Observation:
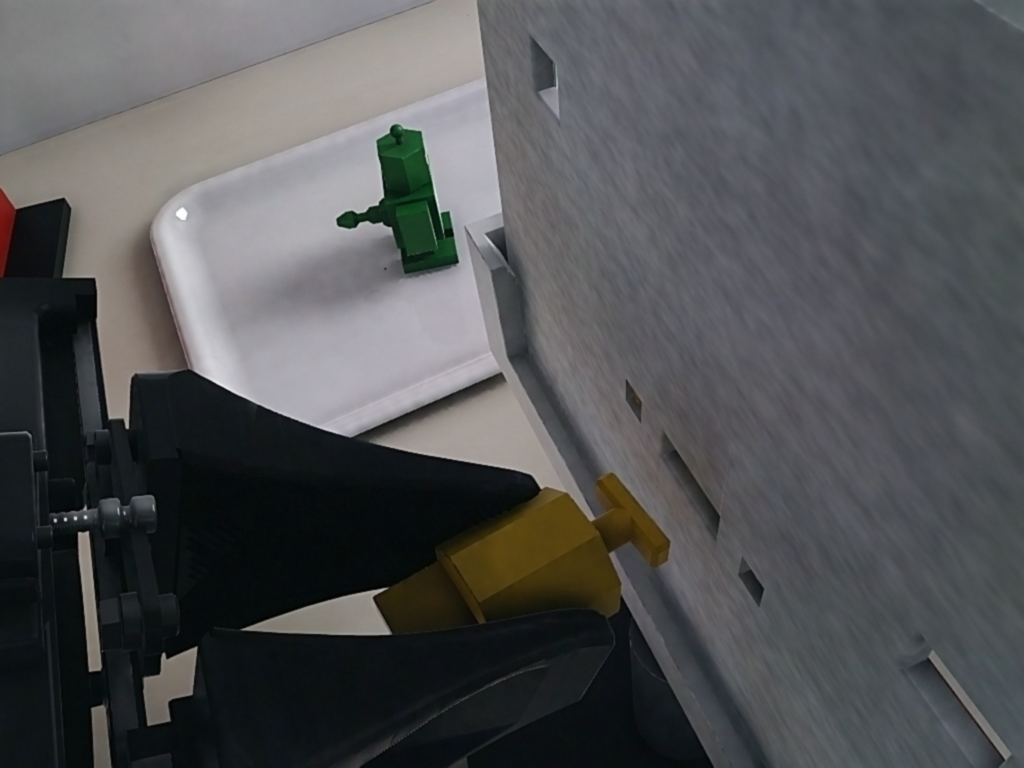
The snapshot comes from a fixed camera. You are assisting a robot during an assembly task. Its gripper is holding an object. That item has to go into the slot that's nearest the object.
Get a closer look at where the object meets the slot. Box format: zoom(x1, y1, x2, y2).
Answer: zoom(420, 258, 930, 768)
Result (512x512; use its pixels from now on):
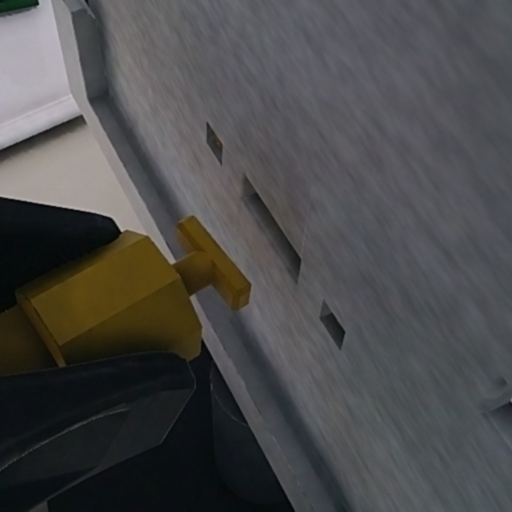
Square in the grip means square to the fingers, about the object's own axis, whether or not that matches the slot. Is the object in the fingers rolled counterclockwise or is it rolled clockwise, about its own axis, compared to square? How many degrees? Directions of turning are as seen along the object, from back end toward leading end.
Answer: clockwise, 1.5°
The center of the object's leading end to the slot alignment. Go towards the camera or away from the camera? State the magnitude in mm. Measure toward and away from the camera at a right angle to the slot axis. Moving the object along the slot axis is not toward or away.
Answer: towards, 3.3 mm
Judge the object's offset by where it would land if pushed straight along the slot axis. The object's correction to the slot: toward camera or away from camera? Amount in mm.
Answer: Toward camera, 3.3 mm.
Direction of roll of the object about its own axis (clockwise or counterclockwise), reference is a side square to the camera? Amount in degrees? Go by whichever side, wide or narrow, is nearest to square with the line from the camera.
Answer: counterclockwise, 25.1°
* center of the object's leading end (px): (222, 256)
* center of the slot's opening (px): (268, 226)
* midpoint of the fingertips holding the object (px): (129, 323)
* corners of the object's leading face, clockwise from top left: (192, 210), (255, 285), (252, 304), (191, 230)
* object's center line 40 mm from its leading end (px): (42, 359)
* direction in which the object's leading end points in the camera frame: [0.86, -0.43, 0.30]
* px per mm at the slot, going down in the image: 5.3
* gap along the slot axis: 9.9 mm
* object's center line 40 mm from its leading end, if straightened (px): (29, 334)
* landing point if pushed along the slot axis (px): (267, 238)
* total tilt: 9.2°
